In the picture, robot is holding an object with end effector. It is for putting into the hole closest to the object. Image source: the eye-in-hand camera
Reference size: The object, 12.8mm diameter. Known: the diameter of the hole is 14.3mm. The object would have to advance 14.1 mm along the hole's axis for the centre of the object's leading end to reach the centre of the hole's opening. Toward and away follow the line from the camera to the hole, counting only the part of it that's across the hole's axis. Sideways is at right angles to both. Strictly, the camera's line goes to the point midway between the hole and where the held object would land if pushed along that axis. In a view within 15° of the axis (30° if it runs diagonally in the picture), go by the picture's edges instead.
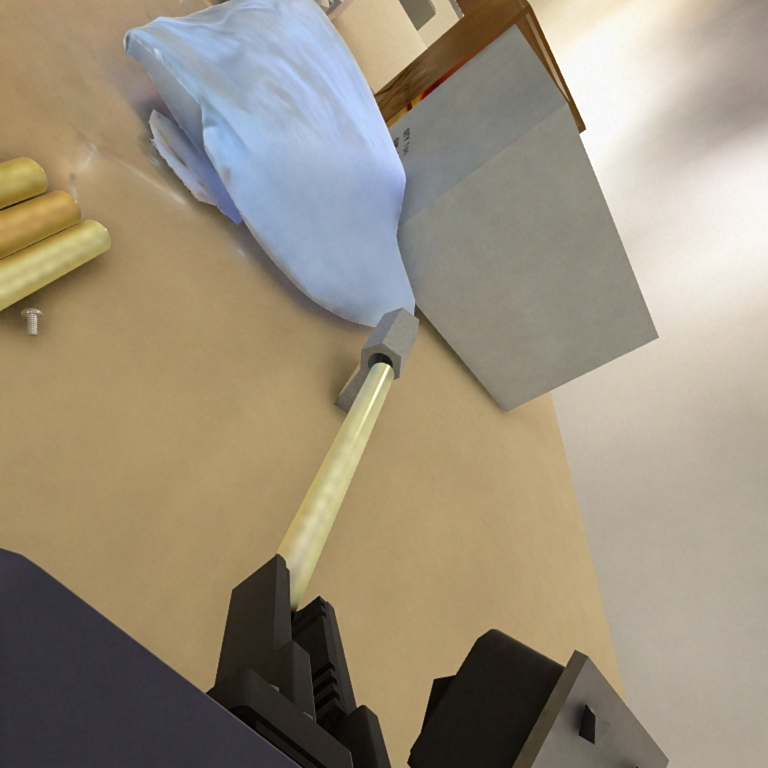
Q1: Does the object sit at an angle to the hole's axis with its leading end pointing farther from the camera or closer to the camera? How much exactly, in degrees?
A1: Farther, 1°
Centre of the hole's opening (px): (380,364)
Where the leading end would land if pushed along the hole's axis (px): (388,361)
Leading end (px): (382,373)

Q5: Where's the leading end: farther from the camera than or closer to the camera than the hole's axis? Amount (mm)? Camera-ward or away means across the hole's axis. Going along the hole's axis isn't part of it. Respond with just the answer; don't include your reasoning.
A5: Closer, 4.3 mm

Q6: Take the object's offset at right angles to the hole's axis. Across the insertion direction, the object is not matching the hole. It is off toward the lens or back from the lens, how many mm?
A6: Toward the lens, 4.3 mm.
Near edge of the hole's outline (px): (385,354)
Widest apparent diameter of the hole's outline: 26 px
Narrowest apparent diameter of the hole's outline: 22 px
